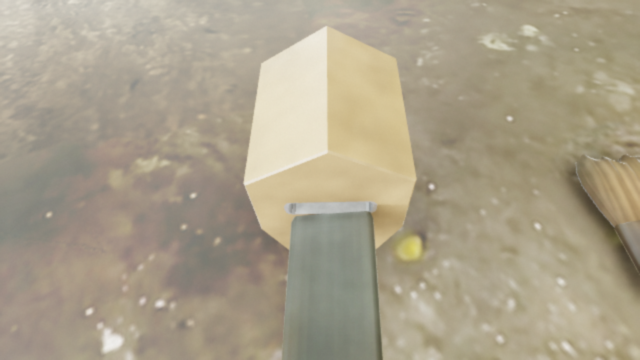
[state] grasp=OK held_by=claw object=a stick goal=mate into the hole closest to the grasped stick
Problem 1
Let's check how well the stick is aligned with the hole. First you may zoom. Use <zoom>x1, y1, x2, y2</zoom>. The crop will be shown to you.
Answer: <zoom>220, 150, 430, 360</zoom>
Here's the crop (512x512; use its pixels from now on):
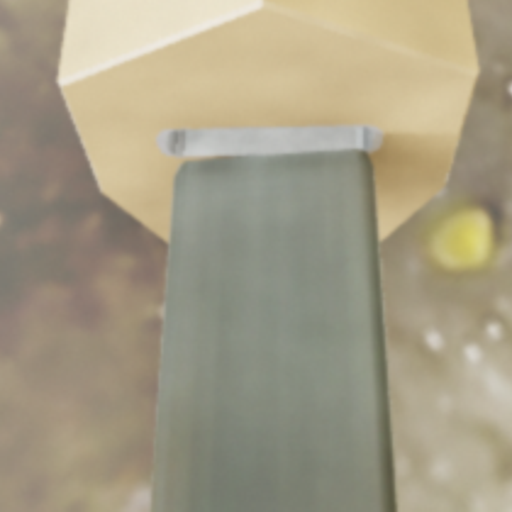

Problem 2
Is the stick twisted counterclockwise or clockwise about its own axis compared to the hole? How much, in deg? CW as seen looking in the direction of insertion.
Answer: Counterclockwise, 8°

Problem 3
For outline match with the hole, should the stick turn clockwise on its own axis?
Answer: Yes

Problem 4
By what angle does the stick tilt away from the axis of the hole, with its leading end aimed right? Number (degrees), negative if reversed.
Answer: 1

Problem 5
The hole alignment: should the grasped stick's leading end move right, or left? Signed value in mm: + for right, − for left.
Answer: -0.4
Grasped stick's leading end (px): (273, 161)
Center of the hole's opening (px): (269, 141)
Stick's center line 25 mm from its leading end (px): (272, 385)
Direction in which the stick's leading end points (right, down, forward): [0.02, -0.83, 0.56]
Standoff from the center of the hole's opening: 2.7 mm
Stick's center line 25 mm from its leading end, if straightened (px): (275, 385)
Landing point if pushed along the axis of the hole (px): (272, 141)
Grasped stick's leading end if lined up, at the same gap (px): (269, 162)
